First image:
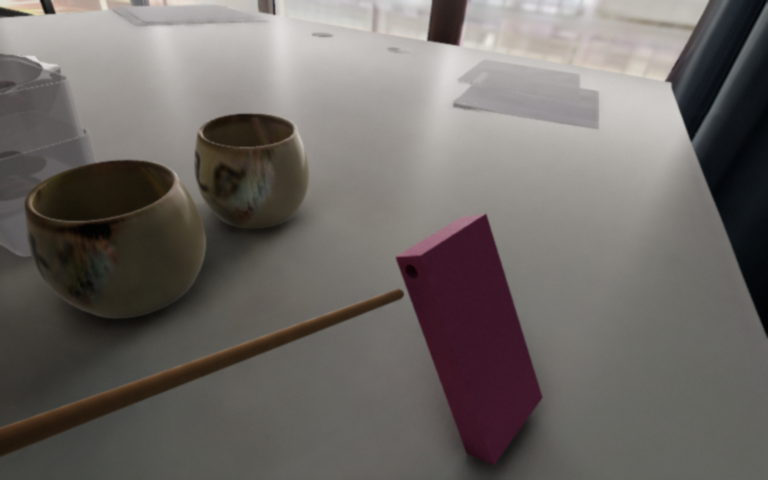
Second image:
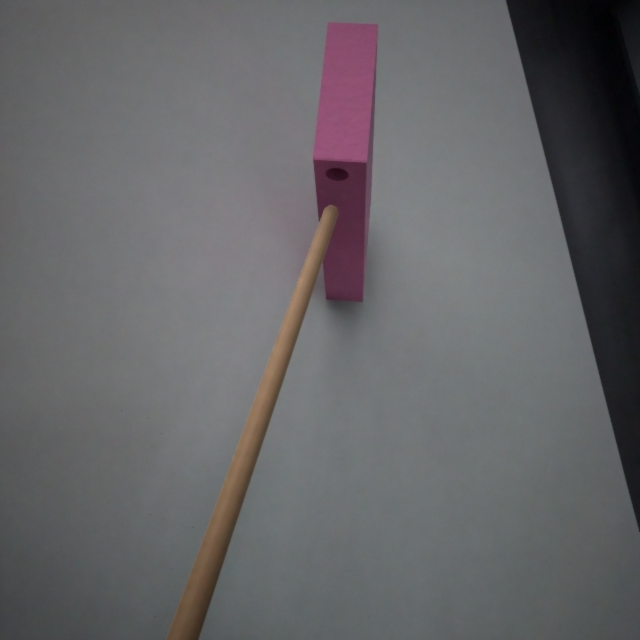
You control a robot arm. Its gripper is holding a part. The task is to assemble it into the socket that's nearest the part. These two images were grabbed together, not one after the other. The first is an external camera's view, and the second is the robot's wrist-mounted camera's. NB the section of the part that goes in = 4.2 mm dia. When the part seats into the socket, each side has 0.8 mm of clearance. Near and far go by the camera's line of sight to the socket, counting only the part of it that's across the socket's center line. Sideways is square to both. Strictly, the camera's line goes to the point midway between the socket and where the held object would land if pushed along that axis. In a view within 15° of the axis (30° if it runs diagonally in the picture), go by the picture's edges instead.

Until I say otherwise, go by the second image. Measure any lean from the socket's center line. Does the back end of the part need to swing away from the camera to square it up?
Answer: Yes
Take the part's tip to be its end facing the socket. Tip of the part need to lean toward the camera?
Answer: Yes
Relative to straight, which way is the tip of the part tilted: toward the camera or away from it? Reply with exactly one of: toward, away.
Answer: away
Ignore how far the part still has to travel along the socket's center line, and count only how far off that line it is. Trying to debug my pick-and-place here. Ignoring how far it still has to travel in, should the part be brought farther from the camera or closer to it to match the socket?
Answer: Closer
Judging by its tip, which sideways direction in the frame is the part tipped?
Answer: Right
